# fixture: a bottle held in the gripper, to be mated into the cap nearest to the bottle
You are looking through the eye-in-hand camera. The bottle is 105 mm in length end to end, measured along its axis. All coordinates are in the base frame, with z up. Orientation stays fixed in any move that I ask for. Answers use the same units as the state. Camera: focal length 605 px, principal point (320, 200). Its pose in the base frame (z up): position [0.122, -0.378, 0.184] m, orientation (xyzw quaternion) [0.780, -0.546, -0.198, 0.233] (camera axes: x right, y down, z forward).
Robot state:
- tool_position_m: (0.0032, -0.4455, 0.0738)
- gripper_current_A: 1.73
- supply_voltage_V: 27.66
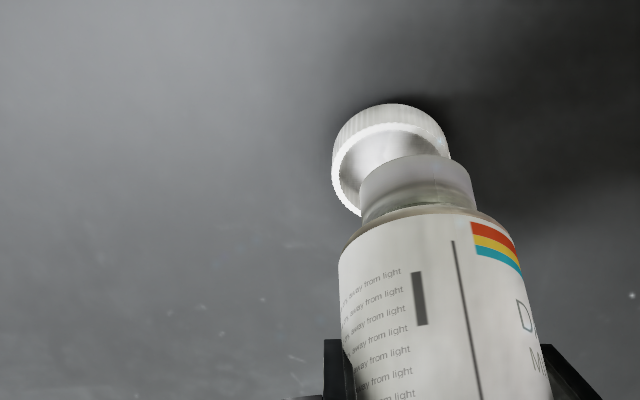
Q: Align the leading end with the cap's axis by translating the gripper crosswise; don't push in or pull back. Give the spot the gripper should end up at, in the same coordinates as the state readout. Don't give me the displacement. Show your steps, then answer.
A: Now at (0.0032, -0.4455, 0.0738)
Move by (-0.0036, 0.0060, 0.0000)
x: 0.0032 - 0.0036 = -0.0004
y: -0.4455 + 0.0060 = -0.4395
z: 0.0738 + 0.0000 = 0.0738
Final answer: (-0.0004, -0.4395, 0.0738)
